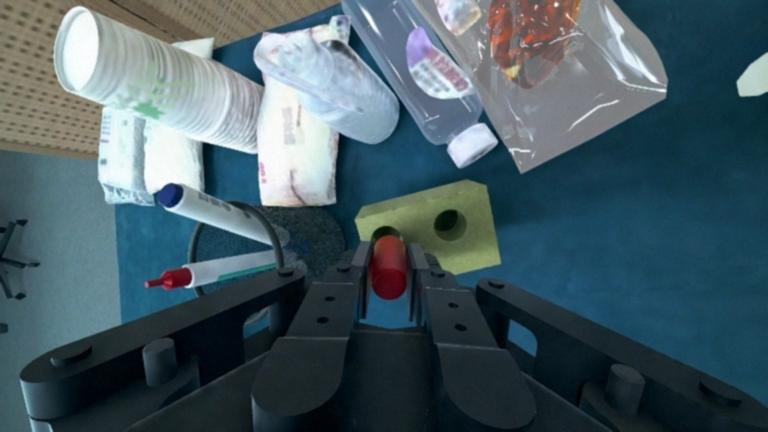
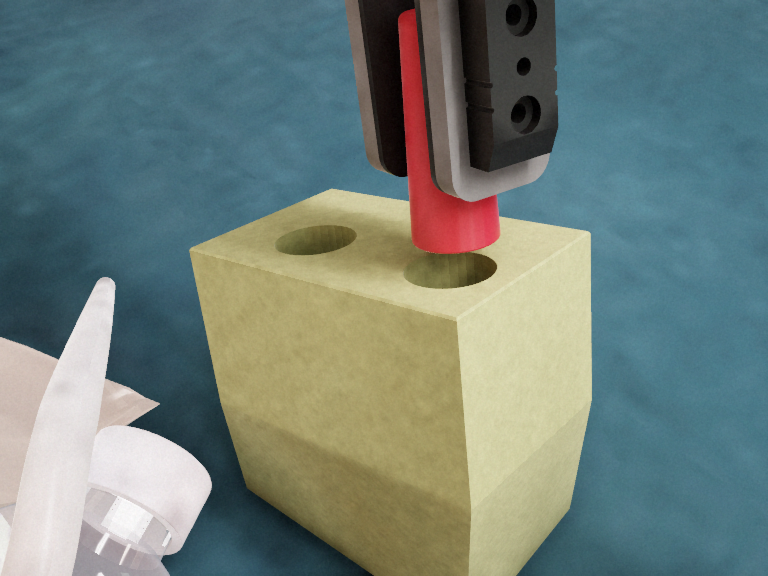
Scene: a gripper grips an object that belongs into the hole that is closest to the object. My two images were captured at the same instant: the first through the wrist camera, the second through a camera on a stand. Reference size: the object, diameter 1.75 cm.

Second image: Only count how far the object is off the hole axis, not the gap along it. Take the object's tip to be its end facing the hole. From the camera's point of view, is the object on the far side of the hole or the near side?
The far side
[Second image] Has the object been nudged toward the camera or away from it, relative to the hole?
Away from it
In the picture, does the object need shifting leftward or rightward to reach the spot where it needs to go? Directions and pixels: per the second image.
It needs shifting leftward.
